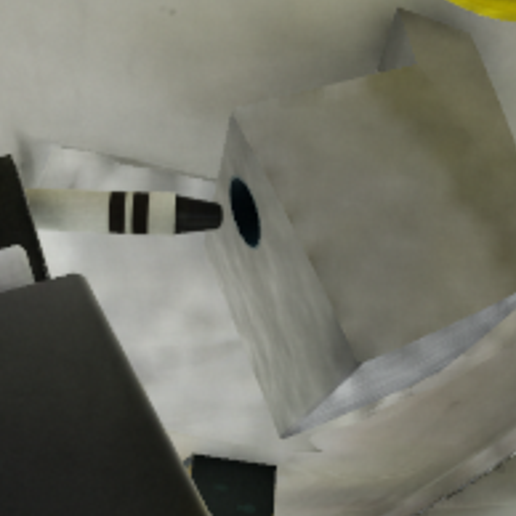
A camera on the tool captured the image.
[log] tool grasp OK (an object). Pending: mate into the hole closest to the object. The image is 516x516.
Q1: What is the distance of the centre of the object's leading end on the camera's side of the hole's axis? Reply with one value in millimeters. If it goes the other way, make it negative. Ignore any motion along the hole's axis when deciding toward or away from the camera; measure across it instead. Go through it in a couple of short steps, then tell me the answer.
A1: Leading end at [222, 216], hole at [244, 212]
Gap along the axis ≈ 2.5 mm
Pushed straight in, it lands at [234, 212]
Its miss has a component of 9.4 px away from the camera
Scale that way ≈ 1.84 px/mm
Offset = 9.4 / 1.84 = 5.1 mm
So: -5.1

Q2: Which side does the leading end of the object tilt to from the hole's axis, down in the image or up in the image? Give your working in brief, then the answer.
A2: Leading end at [222, 216]
30 mm back along its center line: [59, 210]
If it were straight, that would be at [63, 260]
The difference has a component of 51.3 px up in the image
At about 5.54 px/mm, that's 51.3 / 5.54 = 9.3 mm
Its rear end leans asin(9.3 / 30) = 18° that way, so its leading end points down in the image
So: Down

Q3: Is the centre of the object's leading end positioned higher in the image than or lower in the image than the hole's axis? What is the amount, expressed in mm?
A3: Higher, 0.5 mm

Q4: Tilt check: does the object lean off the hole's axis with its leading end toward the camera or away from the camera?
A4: Toward
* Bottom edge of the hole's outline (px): [254, 247]
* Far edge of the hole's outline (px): [233, 216]
